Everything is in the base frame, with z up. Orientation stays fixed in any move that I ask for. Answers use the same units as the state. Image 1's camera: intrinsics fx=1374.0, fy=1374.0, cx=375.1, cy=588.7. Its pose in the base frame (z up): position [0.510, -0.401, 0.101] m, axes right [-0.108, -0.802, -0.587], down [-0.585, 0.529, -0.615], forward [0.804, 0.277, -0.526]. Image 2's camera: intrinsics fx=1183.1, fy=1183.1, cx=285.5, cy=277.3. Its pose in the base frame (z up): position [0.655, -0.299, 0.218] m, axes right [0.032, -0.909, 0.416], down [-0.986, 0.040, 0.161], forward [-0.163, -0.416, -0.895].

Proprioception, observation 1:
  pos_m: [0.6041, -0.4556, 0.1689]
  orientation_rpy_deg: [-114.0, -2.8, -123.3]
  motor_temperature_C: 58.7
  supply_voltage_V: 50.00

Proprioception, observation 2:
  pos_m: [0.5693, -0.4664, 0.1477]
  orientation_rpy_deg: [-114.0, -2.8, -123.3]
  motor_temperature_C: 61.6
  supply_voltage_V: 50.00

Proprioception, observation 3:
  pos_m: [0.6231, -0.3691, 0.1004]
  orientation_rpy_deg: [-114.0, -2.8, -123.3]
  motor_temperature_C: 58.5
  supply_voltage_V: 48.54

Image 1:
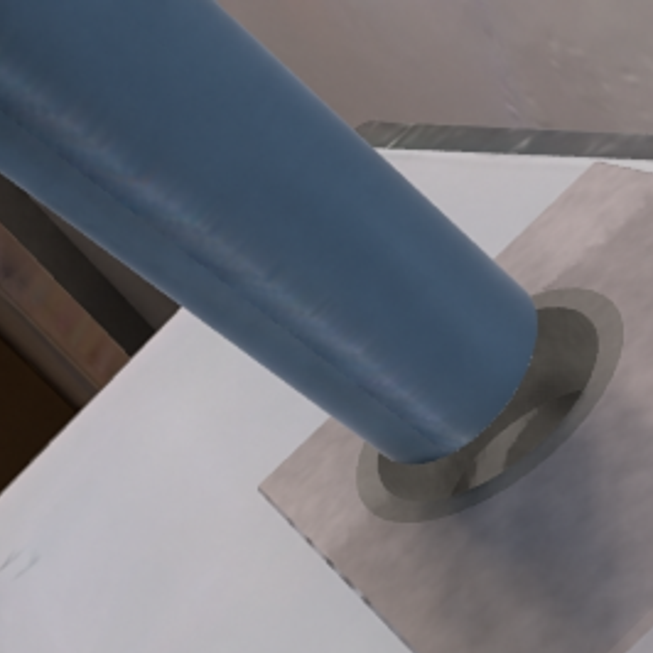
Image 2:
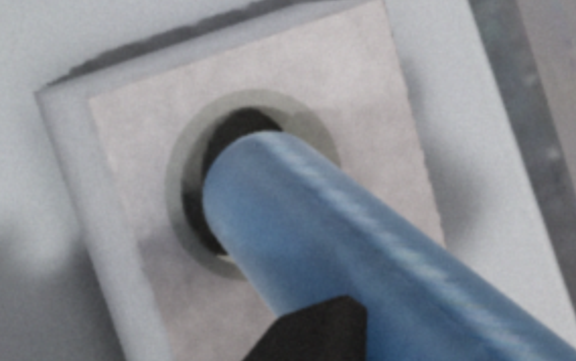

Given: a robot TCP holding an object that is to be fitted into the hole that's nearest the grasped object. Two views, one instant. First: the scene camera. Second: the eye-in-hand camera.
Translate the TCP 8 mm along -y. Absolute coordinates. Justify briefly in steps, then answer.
Now at [0.6231, -0.3691, 0.1004]
Move by [0.0000, -0.0080, 0.0000]
x: 0.6231 + 0.0000 = 0.6231
y: -0.3691 - 0.0080 = -0.3771
z: 0.1004 + 0.0000 = 0.1004
So: [0.6231, -0.3771, 0.1004]
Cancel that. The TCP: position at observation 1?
[0.6041, -0.4556, 0.1689]
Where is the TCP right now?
[0.6231, -0.3691, 0.1004]
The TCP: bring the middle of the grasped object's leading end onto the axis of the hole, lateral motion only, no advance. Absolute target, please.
[0.6240, -0.3696, 0.1004]
